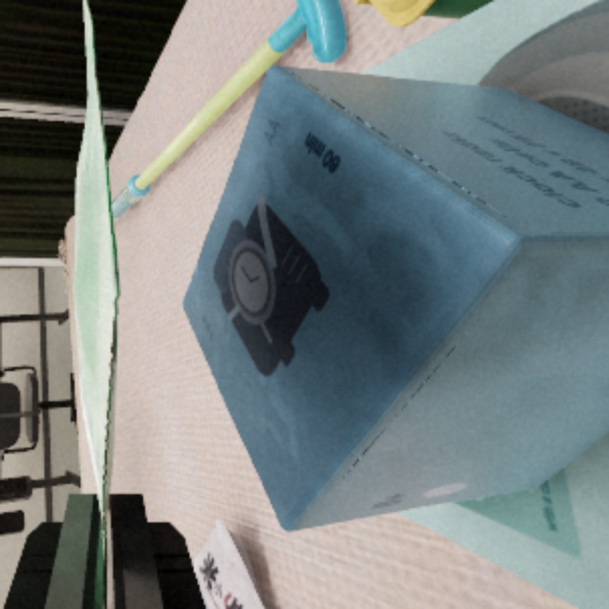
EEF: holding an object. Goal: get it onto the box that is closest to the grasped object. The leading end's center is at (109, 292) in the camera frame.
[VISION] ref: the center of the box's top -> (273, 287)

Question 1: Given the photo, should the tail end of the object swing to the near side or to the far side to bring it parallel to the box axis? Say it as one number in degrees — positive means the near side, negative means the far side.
14

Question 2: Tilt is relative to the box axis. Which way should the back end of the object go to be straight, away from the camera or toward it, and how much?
Toward the camera, 14 degrees.

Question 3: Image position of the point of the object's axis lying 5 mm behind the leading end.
(86, 292)

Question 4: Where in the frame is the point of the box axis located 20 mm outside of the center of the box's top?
(195, 290)

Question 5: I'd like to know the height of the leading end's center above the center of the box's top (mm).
40

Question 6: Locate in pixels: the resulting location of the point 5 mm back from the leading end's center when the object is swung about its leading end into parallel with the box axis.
(86, 292)

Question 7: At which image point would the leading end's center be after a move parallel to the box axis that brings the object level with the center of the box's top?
(270, 286)
